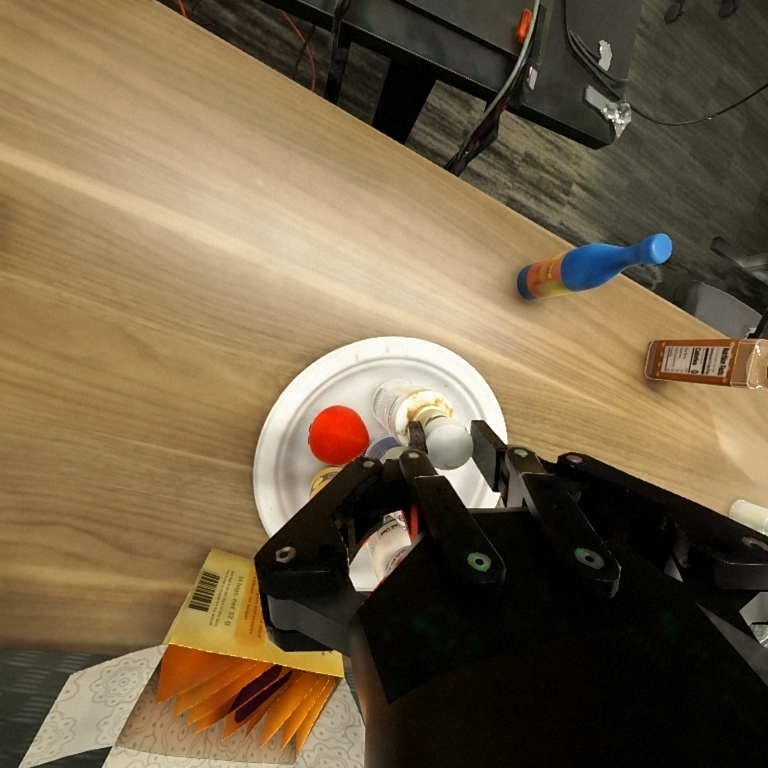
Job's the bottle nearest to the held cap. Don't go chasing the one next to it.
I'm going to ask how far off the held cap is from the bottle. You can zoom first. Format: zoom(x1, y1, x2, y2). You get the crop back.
zoom(400, 380, 500, 480)
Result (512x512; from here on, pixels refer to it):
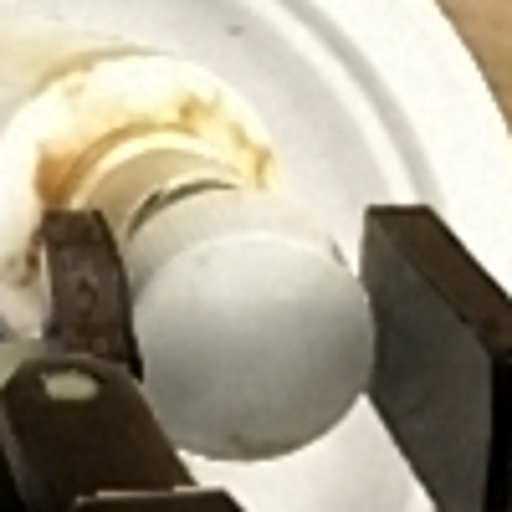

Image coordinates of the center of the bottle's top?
[201, 263]

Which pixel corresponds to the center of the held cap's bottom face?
[227, 302]

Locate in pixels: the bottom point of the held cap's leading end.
[220, 414]

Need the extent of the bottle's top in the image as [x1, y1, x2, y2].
[112, 171, 288, 355]

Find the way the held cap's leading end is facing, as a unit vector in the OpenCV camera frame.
[-0.02, -0.27, 0.96]

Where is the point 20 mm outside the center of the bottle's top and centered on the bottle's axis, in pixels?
[286, 320]

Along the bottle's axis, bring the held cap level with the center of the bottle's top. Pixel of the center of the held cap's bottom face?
[206, 288]

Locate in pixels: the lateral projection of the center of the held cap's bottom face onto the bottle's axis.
[222, 277]

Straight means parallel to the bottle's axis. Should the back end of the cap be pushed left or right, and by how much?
Right, 13°

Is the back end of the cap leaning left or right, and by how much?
Left, 13°

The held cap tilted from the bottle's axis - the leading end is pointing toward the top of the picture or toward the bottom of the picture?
up

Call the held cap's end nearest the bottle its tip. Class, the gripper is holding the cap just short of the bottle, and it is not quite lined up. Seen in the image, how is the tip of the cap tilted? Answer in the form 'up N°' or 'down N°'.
up 8°

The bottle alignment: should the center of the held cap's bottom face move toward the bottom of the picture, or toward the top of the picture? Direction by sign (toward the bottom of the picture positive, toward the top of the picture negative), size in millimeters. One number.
-3
